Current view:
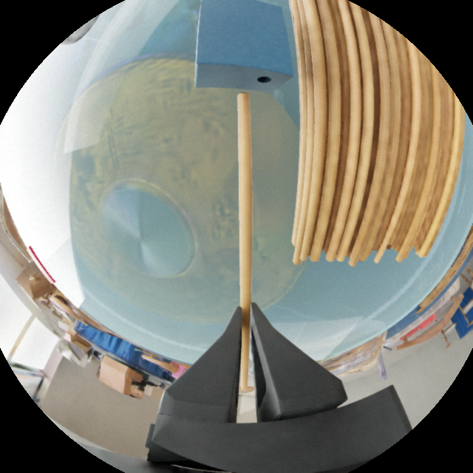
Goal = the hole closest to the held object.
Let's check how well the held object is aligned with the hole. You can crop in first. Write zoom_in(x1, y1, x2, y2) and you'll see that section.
zoom_in(190, 60, 290, 160)
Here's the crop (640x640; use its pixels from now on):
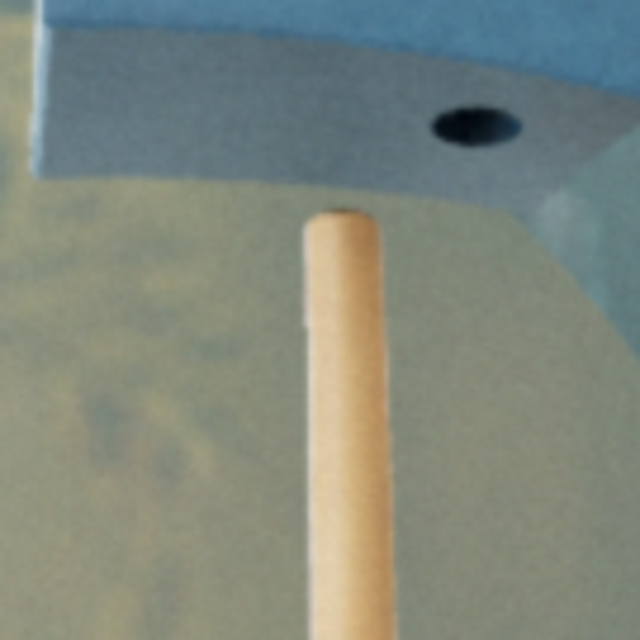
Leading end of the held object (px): (342,218)
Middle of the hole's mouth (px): (476,127)
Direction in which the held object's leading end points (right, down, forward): [-0.02, -0.93, -0.36]
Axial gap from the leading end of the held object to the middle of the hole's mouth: 8.3 mm
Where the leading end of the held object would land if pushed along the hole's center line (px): (339,125)
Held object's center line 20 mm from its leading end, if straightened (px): (350,470)
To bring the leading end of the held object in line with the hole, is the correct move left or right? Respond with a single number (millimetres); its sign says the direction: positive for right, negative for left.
9.8
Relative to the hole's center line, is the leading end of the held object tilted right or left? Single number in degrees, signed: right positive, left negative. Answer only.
0
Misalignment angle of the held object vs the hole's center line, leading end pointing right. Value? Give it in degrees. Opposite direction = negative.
0
